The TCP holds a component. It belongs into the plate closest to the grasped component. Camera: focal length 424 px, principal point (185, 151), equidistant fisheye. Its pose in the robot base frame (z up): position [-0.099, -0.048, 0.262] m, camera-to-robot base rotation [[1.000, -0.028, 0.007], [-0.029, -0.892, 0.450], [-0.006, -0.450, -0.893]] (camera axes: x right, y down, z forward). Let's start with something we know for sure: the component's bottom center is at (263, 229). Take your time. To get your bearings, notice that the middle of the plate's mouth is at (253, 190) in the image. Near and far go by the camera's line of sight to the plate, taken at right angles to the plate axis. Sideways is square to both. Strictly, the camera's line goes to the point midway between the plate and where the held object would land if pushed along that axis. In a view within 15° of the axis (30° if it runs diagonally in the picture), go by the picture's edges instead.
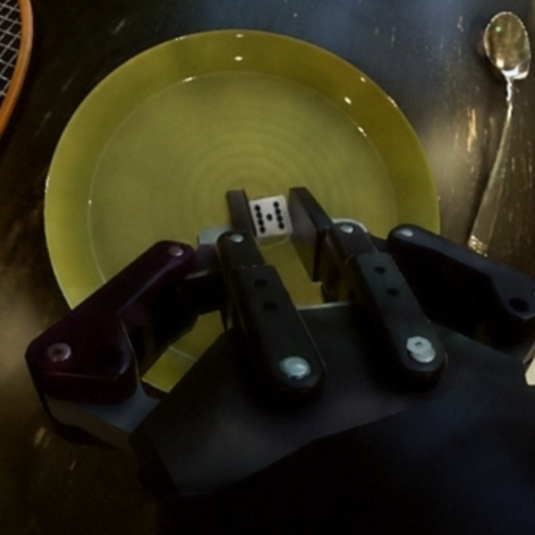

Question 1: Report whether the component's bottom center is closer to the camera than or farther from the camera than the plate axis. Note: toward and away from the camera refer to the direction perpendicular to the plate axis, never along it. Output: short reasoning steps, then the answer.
Bottom at (263, 229), plate at (253, 190)
Gap along the axis ≈ 2.9 mm
Pushed straight in, it lands at (262, 231)
Its miss has a component of 33.0 px closer to the camera
Scale that way ≈ 2.17 px/mm
Offset = 33.0 / 2.17 = 15.2 mm
Answer: Closer
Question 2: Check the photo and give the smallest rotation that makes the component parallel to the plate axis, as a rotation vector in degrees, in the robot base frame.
[1, 1, 0]
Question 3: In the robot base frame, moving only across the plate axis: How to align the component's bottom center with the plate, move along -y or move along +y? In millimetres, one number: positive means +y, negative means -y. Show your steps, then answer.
Move right ≈ -11.1 mm, along [0.88, -0.48, 0.00]
Move farther from the camera ≈ 15.3 mm, along [0.48, 0.88, 0.00]
y: -11.1 × -0.48 + 15.3 × 0.88 = 18.8 mm
Answer: 18.8
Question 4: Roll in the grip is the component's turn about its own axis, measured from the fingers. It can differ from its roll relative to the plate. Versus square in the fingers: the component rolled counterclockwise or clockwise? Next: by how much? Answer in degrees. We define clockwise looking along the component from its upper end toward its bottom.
Counterclockwise, 8°
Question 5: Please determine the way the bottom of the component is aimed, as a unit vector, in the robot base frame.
[0.01, -0.01, -1.00]
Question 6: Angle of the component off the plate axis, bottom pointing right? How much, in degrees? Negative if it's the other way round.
1
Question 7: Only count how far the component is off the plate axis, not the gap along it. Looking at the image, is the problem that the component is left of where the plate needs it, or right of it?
It's right of it.
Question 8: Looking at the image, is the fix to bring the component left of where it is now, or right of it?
The fix is to bring it left.
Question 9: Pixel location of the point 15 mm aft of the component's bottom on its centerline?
(269, 217)
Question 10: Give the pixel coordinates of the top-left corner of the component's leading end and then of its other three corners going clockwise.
(240, 215), (277, 208), (286, 243), (248, 251)
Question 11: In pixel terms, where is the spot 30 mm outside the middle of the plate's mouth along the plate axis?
(263, 161)
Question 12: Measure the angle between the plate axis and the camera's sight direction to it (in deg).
23°
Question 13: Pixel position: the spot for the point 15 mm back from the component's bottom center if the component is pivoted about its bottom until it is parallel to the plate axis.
(269, 218)
